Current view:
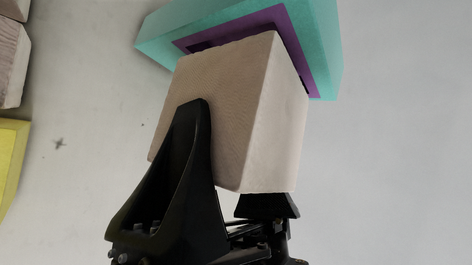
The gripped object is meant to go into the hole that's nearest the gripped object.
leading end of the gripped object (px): [248, 78]
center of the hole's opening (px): [249, 71]
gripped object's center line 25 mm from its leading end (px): [241, 107]
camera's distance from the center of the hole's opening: 15.4 cm
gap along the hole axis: 9.4 mm
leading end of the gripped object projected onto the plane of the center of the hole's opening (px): [251, 68]
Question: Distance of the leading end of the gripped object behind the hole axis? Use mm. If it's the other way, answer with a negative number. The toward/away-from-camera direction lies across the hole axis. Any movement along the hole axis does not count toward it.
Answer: -5.9
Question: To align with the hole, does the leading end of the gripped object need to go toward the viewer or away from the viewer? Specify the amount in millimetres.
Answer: 5.9 mm away
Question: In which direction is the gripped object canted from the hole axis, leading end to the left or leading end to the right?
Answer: left
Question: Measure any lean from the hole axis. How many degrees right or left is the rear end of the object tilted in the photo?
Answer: 4.3° right.
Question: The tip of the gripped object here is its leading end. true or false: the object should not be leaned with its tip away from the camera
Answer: true
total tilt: 5.0°
